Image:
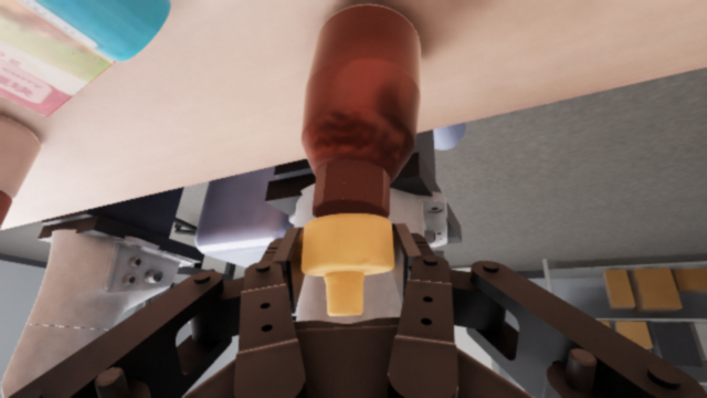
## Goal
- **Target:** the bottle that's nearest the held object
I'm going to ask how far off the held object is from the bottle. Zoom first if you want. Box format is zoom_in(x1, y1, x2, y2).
zoom_in(280, 190, 480, 390)
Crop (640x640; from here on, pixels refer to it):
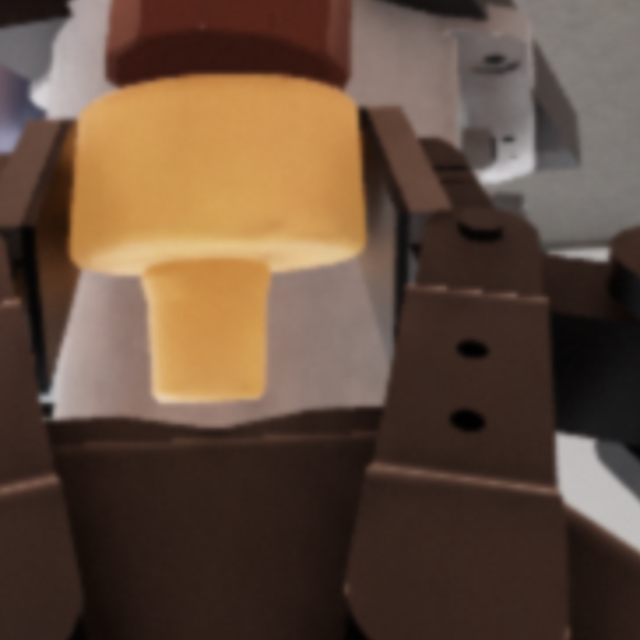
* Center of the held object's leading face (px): (217, 110)
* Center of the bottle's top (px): (224, 78)
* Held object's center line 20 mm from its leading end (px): (223, 251)
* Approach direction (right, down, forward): [0.06, -0.91, 0.41]
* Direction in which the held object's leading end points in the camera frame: [-0.04, -0.95, 0.32]
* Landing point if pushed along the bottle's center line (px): (219, 87)
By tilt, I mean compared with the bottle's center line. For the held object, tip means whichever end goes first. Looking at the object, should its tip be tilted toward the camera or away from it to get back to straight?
away
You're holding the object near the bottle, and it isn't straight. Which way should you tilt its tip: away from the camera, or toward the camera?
away
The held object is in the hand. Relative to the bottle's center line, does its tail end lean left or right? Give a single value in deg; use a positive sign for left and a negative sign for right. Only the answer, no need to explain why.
-6
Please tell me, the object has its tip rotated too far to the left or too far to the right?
Too far to the left.
